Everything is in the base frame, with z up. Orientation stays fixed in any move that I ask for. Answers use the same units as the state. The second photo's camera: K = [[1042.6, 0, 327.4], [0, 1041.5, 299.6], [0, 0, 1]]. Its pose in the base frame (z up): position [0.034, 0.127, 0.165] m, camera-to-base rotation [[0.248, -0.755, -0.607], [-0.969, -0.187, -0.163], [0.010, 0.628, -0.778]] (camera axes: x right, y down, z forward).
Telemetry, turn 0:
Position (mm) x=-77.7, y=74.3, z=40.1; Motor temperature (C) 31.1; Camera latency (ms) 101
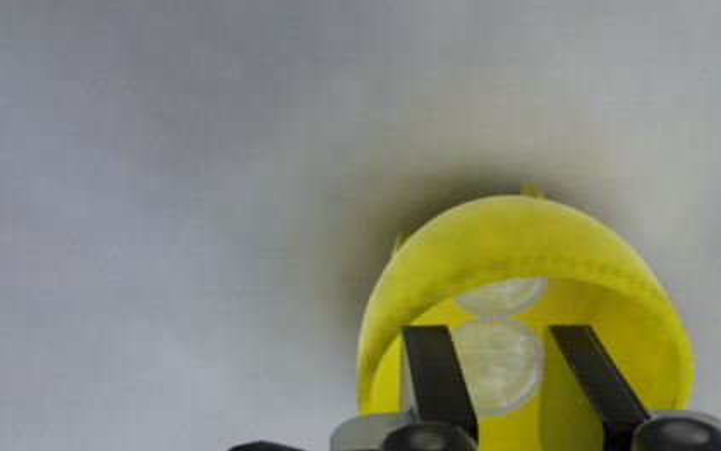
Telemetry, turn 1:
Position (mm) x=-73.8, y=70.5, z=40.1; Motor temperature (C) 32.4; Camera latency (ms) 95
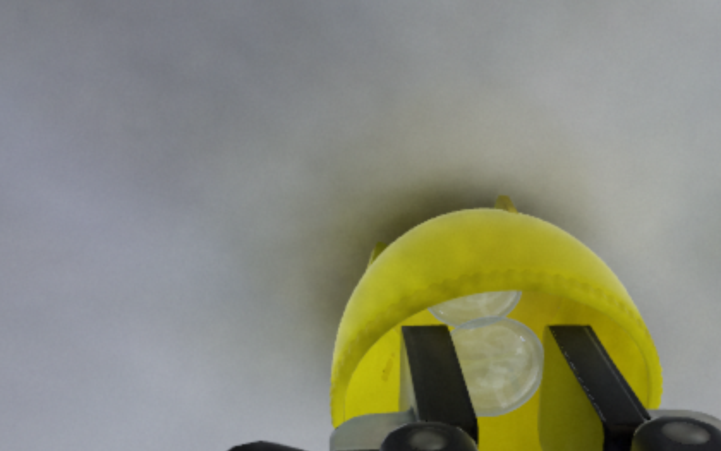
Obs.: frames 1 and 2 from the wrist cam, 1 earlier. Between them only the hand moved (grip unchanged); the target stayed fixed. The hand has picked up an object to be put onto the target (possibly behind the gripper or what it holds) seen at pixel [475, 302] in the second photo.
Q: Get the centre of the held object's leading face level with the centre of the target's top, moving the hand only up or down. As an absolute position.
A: x=-73.8, y=70.5, z=14.6
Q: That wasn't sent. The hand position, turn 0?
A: x=-77.7, y=74.3, z=40.1
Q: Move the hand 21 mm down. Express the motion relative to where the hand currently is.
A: x=0.0, y=0.0, z=-21.0
